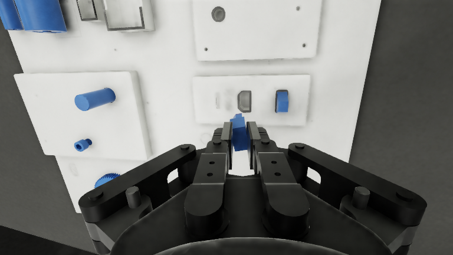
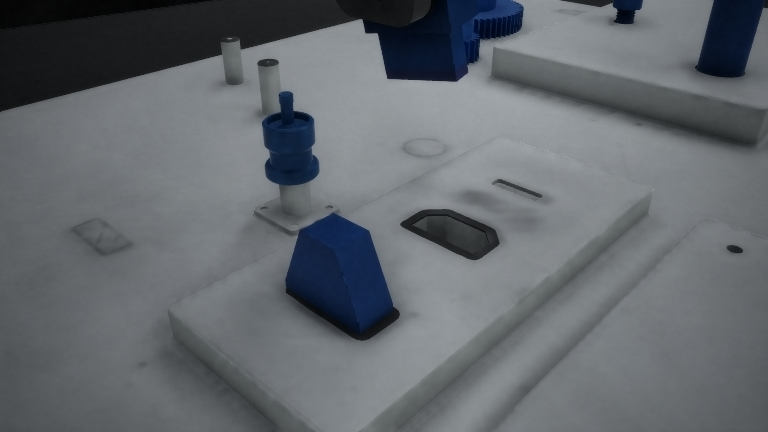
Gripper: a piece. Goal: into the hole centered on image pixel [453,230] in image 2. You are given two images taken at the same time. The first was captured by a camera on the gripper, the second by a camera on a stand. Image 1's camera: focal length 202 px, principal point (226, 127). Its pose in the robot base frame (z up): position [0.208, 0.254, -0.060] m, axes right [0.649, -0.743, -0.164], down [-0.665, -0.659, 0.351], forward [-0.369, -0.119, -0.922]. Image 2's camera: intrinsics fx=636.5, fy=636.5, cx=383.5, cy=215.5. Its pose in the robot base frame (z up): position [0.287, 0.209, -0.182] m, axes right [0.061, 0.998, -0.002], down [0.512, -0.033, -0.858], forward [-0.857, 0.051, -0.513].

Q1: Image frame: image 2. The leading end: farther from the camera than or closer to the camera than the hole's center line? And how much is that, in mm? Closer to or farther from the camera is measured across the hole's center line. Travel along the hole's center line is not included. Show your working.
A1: Image 2: leading end at (429, 74), hole at (453, 230)
Image 1: leading end at (239, 122), hole at (244, 101)
Let g be the gap along the axis, d the offset away from image 2's camera, and s the offset to the right in image 2
s ≈ -7.1 mm
In image 2 it looks 33.9 mm out along the axis: 0.85 g + 0.53 d + 0.01 s = 33.9
In image 1 it looks 18.8 mm out along the axis: 0.24 g + 0.81 d - 0.53 s = 18.8
Solving: g = 34.8 mm, d = 8.2 mm
Final answer: farther, 8.2 mm
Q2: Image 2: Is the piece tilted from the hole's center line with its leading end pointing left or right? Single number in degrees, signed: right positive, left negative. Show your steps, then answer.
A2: Leading end at (429, 74)
10 mm back along its center line: (422, 29)
If it were straight, that would be at (431, 28)
The difference has a component of 9.2 px left
At about 4.72 px/mm, that's 9.2 / 4.72 = 1.9 mm
Its back end leans asin(1.9 / 10) = 11° that way, so its leading end points right
Final answer: 11
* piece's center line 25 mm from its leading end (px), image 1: (239, 137)
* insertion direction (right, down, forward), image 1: [0.16, -0.35, 0.92]
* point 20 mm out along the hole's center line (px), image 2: (458, 153)
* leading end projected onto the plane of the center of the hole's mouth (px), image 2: (424, 211)
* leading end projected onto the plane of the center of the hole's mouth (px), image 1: (242, 111)
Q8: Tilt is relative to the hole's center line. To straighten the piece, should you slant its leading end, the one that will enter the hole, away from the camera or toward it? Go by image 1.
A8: away
